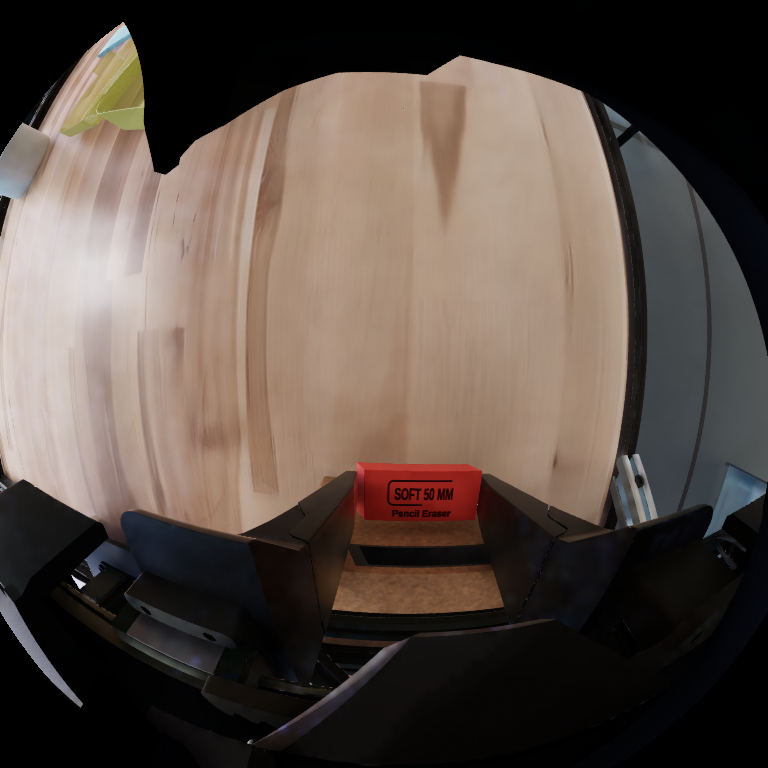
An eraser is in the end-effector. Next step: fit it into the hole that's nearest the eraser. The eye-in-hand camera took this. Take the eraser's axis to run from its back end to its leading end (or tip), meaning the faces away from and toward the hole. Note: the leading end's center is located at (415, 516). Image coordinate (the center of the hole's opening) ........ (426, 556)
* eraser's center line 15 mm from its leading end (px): (417, 480)
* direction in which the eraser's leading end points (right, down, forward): [-0.03, 0.99, 0.13]
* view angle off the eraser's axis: 58.4 degrees
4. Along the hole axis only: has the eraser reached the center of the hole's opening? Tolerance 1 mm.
no
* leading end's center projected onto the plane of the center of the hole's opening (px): (413, 535)
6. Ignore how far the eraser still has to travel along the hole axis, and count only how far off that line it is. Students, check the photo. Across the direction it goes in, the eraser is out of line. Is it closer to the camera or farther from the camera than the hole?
Farther
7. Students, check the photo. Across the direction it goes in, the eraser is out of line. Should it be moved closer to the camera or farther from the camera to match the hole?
Closer
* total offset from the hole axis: 14.0 mm
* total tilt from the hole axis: 1.1 degrees
